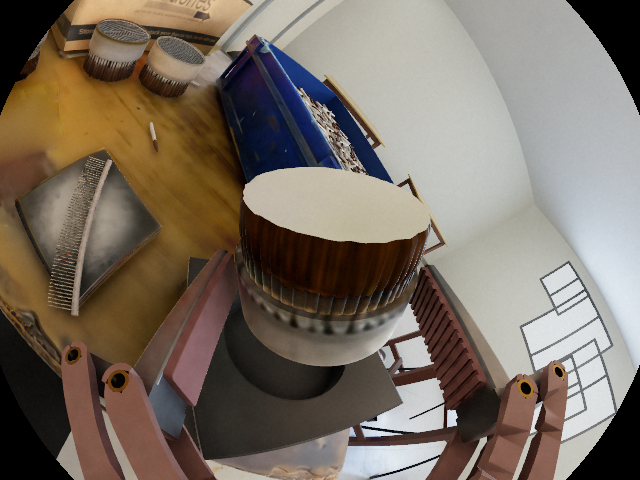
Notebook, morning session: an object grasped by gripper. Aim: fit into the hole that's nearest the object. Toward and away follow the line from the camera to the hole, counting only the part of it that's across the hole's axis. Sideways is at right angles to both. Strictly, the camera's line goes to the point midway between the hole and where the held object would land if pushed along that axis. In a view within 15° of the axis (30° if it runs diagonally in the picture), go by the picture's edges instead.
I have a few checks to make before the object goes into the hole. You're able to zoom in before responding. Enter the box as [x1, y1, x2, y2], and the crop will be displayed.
[150, 110, 500, 460]
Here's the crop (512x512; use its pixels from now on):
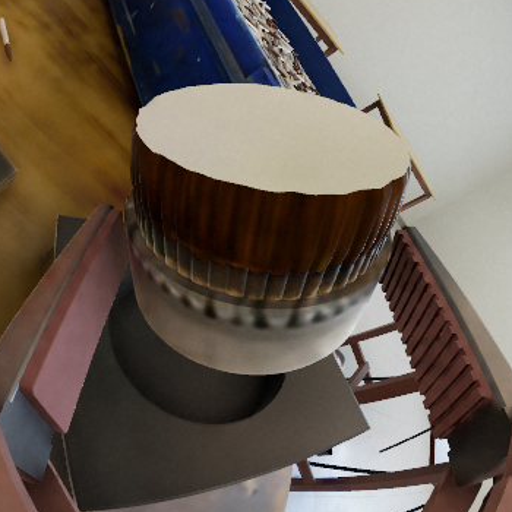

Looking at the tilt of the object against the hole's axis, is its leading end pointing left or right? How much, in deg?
19 degrees right

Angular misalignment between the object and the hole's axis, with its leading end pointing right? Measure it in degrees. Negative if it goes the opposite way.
+19

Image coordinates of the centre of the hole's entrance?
(204, 333)

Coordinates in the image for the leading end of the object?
(250, 273)

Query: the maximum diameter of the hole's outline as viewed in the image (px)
190

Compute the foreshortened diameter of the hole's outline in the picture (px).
151

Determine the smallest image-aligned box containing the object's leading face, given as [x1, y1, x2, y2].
[133, 206, 362, 375]

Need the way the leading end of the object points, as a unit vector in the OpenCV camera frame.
[-0.11, 0.84, 0.53]

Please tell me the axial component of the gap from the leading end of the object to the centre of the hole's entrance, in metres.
0.0454

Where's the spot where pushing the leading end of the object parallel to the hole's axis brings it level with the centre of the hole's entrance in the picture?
(204, 334)

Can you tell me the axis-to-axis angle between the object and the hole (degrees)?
20
